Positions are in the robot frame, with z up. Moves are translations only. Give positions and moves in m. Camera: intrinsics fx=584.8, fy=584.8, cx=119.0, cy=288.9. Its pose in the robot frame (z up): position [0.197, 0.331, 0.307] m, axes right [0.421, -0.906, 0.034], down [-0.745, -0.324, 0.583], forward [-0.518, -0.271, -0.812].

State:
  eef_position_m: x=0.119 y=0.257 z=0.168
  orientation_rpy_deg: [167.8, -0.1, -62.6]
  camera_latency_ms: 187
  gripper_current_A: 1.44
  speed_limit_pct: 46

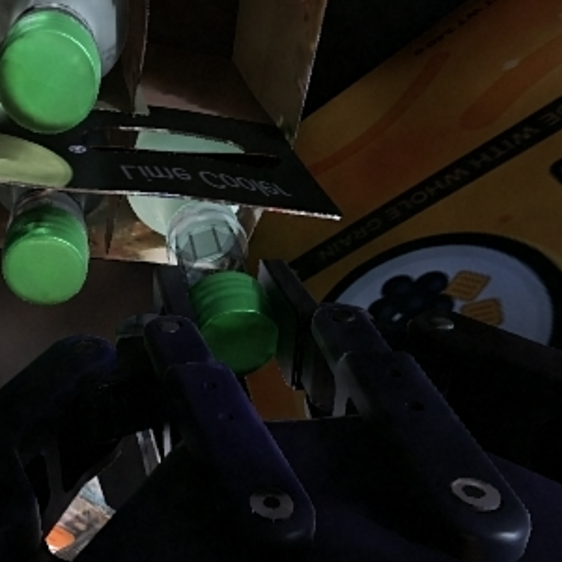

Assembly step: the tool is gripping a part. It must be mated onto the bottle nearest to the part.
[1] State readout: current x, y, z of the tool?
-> x=0.119 y=0.257 z=0.168
